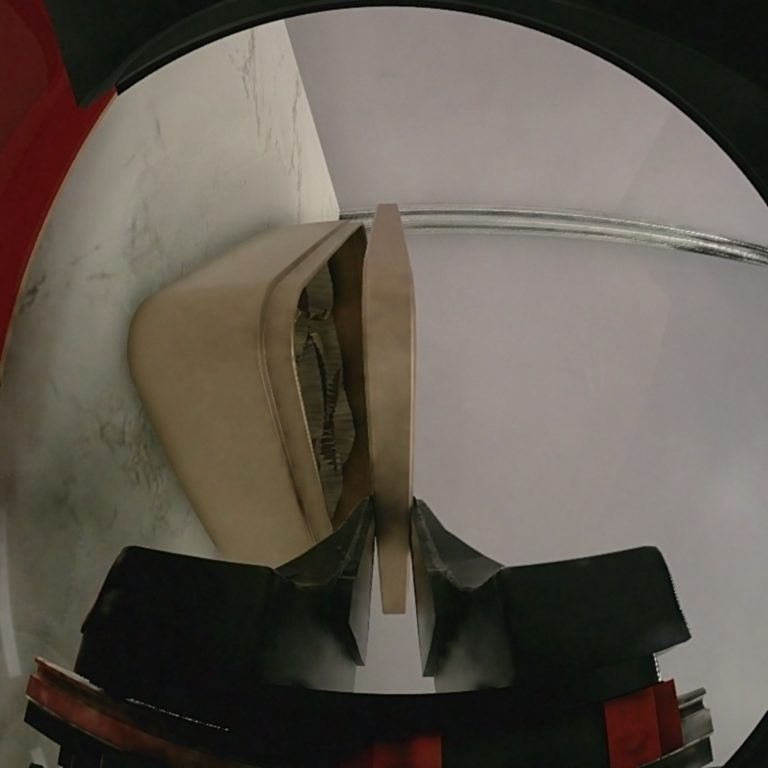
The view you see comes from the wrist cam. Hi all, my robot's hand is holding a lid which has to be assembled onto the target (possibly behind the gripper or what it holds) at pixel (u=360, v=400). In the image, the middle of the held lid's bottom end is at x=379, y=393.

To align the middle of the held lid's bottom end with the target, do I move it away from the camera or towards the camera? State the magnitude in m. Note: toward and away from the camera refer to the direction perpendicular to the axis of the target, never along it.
Unclear from this view: probably between 0.0030 m towards and 0.0130 m away. A closer look or another angle would help.
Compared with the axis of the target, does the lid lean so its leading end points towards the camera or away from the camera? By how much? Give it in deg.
towards, 4°
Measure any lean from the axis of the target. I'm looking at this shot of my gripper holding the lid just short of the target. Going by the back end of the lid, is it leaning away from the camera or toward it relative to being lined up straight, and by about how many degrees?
Away from the camera, 4°
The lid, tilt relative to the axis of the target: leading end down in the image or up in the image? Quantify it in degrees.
0°
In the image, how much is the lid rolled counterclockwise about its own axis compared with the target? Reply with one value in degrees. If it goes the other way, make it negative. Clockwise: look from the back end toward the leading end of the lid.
1
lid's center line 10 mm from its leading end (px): x=398, y=392
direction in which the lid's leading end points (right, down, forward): [-1.00, 0.02, 0.02]
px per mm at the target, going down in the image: 1.7
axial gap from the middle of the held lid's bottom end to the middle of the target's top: 0.0125 m
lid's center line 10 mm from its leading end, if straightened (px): x=398, y=393
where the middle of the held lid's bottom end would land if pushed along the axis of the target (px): x=357, y=393
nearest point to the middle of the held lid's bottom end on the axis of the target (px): x=381, y=400
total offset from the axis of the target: 0.0098 m
